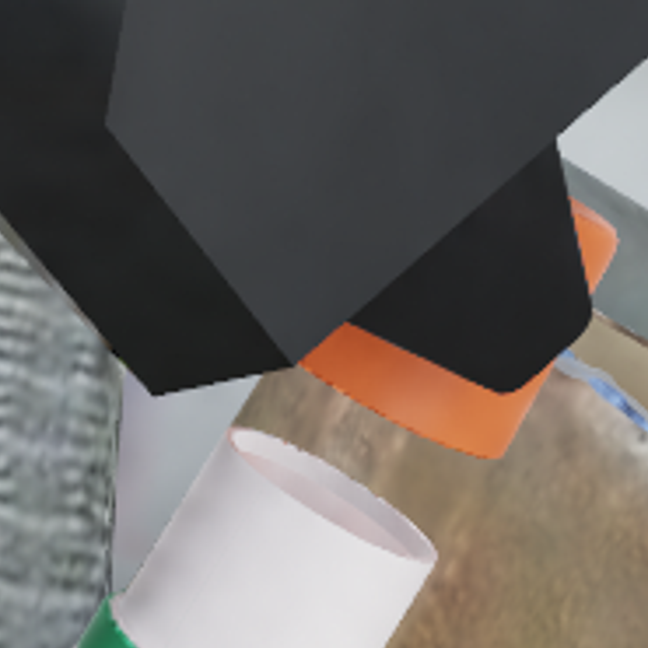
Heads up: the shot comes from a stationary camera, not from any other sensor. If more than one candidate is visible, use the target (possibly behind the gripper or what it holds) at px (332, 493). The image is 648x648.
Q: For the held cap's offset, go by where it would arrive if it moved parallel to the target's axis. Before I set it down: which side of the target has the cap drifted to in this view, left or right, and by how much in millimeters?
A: Left, 1 millimeter

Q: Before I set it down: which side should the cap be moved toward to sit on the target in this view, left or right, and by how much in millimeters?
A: Right, 1 millimeter

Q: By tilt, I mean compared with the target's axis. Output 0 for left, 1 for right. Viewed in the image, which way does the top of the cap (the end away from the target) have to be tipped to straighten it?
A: 1
